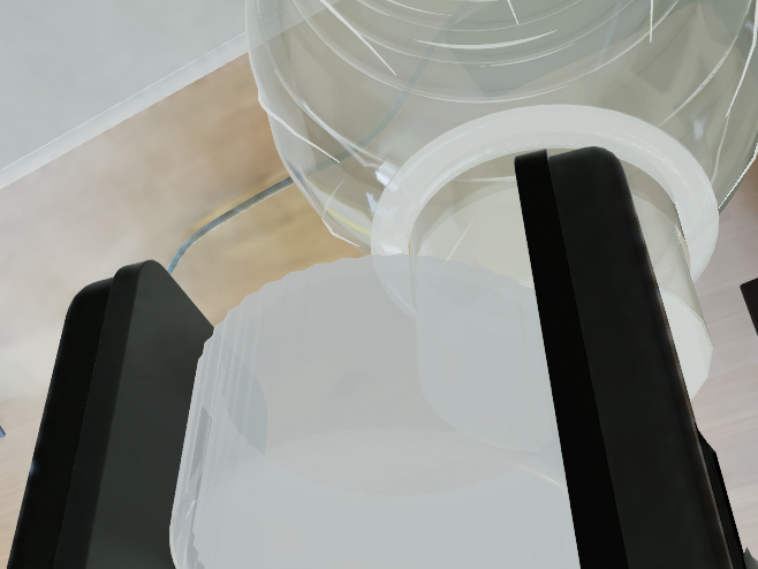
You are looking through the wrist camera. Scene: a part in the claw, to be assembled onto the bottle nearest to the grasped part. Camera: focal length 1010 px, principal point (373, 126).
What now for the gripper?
Swing the part's tail end 2° away from the camera, pivoting on its leading end. Move the part 13.0 mm right and 7.8 mm away from the camera. Then push it straight on.
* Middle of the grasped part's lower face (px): (396, 395)
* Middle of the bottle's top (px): (563, 371)
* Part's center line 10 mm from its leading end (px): (395, 520)
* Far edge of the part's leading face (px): (415, 507)
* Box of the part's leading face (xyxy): [197, 251, 596, 508]
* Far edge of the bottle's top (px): (564, 454)
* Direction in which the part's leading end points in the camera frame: [0.02, -0.61, 0.80]
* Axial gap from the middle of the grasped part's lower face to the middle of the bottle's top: 6.8 mm
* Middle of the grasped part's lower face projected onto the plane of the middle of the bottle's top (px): (395, 322)
